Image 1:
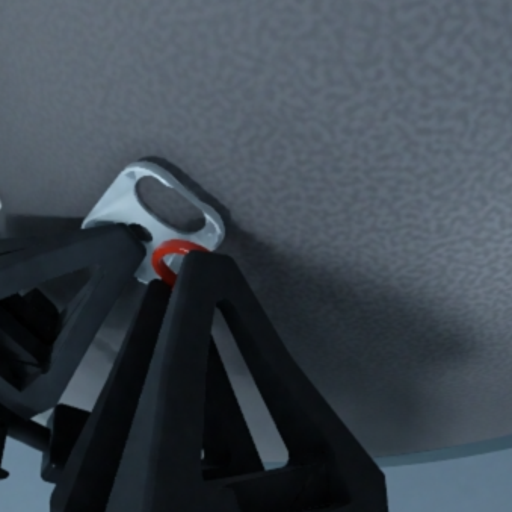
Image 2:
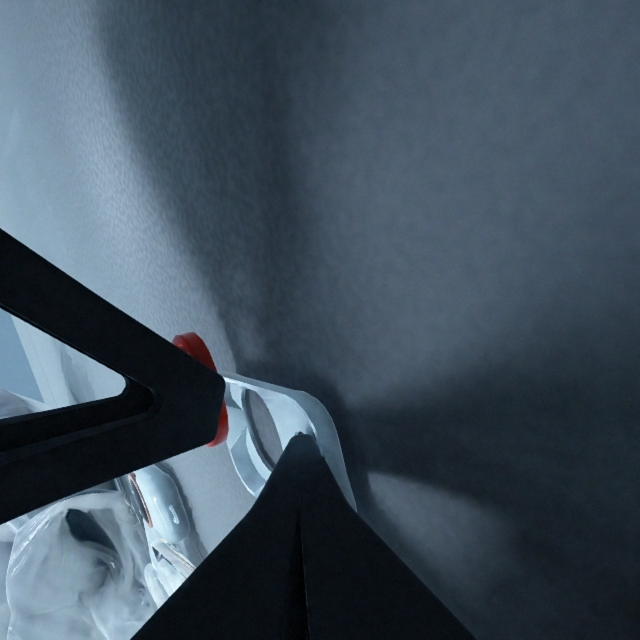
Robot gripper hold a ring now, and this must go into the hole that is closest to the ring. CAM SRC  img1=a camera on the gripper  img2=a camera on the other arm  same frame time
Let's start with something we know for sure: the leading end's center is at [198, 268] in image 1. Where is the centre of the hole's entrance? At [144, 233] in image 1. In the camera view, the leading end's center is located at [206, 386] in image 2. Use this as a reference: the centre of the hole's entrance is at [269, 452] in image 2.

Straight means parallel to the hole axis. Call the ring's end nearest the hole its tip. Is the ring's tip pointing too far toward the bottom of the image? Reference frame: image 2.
Yes
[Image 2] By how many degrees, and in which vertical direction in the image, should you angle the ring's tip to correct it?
4° up
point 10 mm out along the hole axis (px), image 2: [232, 471]
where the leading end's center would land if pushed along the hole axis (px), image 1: [205, 254]
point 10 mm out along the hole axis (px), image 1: [130, 256]
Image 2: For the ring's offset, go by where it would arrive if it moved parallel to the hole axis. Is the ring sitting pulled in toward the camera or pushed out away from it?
Pushed out away from the camera, 4.4 mm.
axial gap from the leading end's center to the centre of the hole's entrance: 6.1 mm
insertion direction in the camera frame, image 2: [0.79, -0.31, 0.53]
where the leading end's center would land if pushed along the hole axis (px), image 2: [228, 377]
